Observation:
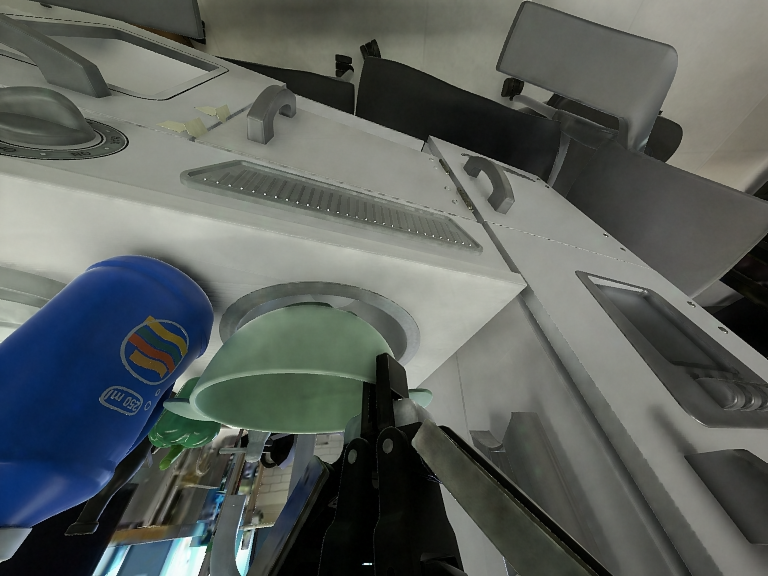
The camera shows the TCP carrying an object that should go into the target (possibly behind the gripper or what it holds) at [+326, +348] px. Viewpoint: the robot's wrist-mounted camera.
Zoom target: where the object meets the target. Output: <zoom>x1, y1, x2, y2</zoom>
<zoom>30, 60, 450, 480</zoom>
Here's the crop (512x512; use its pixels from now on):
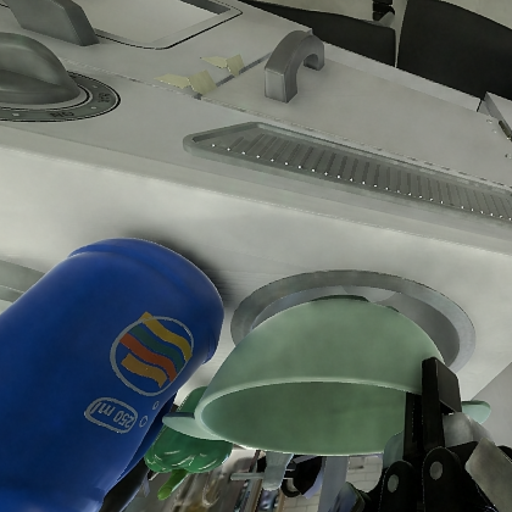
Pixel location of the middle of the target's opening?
(361, 351)
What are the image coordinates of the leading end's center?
(352, 330)
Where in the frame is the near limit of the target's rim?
(371, 287)
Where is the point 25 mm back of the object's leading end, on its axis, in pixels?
(346, 367)
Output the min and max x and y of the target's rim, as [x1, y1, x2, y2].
[252, 286, 458, 390]
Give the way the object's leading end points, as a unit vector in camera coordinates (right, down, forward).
[-0.05, -0.74, 0.67]
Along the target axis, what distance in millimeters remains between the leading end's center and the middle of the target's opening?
3 mm
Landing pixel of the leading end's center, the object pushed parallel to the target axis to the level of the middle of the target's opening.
(353, 326)
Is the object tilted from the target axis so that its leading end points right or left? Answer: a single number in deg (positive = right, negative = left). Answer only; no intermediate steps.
0.3
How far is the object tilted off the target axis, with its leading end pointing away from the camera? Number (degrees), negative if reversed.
-0.9
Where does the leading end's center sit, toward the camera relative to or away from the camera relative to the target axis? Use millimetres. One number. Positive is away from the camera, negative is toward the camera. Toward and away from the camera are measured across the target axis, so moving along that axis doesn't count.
-31
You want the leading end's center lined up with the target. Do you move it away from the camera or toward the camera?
Away
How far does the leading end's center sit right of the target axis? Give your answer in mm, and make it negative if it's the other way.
-7
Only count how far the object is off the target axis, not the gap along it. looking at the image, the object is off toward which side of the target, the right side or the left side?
the left side
